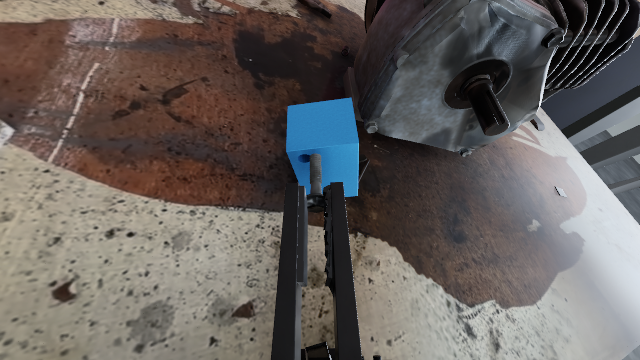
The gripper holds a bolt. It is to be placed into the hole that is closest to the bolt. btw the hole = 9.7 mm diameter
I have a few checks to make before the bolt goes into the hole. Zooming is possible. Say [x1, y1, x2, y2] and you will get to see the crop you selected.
[270, 110, 370, 210]
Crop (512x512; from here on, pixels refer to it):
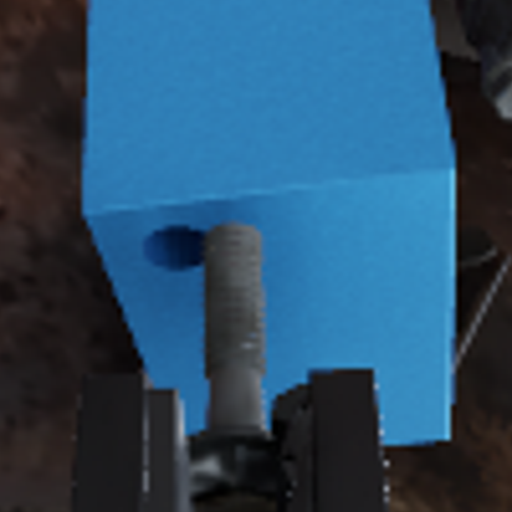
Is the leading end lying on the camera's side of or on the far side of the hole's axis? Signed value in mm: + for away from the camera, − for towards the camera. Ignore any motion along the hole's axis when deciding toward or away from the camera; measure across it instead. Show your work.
Leading end at (232, 239), hole at (178, 248)
Gap along the axis ≈ 1.8 mm
Pushed straight in, it lands at (232, 228)
Its miss has a component of 19.1 px towards the camera
Scale that way ≈ 4.6 px/mm
Offset = 19.1 / 4.6 = 4.2 mm
Answer: -4.2
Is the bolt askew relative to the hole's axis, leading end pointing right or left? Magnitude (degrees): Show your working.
Leading end at (232, 239)
30 mm back along its center line: (236, 453)
If it were straight, that would be at (241, 446)
The difference has a component of 5.4 px left
At about 8.54 px/mm, that's 5.4 / 8.54 = 0.6 mm
Its back end leans asin(0.6 / 30) = 1° that way, so its leading end points right
Answer: 1 deg right
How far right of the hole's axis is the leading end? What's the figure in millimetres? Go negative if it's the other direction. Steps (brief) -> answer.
Leading end at (232, 239), hole at (178, 248)
Gap along the axis ≈ 1.8 mm
Pushed straight in, it lands at (232, 228)
Its miss has a component of 54.4 px right
Scale that way ≈ 7.62 px/mm
Offset = 54.4 / 7.62 = 7.1 mm
Answer: +7.1
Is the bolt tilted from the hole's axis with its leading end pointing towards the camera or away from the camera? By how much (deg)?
3 deg towards
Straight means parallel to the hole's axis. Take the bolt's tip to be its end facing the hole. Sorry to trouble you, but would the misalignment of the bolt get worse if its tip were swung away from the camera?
No
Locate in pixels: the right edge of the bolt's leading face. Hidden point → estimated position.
(262, 239)
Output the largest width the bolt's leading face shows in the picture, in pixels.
60
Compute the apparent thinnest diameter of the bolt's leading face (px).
33
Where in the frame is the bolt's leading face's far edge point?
(232, 255)
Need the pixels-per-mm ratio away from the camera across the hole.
4.5
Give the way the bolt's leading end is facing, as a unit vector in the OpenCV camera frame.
[-0.02, -0.88, 0.47]
